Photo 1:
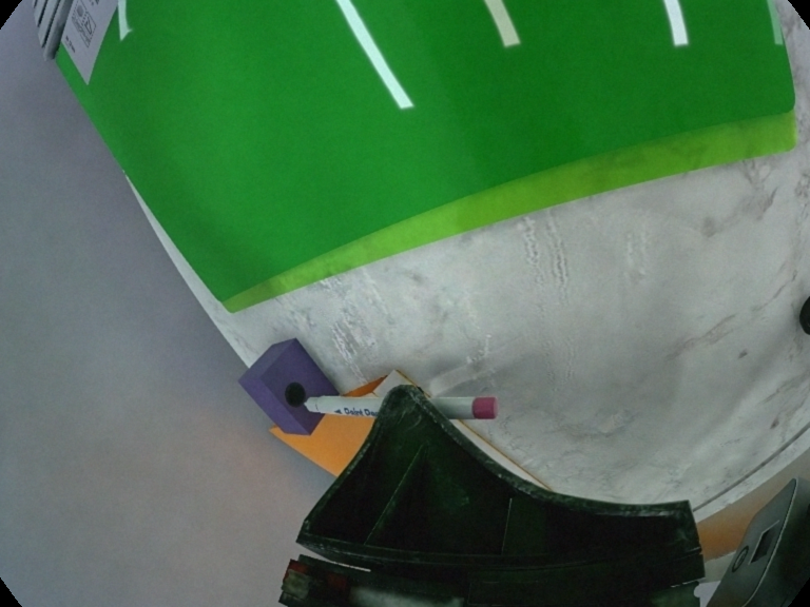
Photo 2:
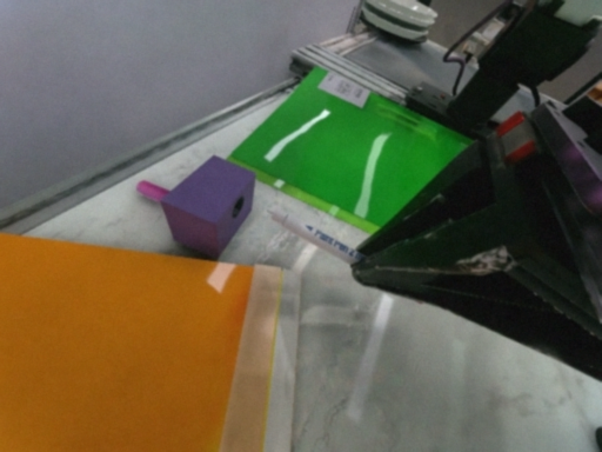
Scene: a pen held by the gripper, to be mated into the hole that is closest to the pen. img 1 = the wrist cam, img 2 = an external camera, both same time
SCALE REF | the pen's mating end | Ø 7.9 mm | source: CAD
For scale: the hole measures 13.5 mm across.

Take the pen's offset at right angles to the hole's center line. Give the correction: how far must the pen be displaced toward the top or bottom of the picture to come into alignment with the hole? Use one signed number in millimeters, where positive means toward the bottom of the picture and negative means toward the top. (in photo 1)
-6 mm
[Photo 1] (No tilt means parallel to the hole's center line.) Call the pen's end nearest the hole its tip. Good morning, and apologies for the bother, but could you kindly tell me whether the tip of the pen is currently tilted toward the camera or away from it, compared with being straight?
Toward
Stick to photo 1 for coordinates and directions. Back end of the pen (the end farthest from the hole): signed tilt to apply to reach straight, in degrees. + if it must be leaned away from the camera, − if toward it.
-6°
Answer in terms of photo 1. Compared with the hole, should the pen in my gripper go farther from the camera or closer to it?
It should go farther from the camera.
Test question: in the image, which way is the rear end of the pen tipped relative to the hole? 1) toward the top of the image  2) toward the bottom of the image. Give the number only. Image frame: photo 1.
2
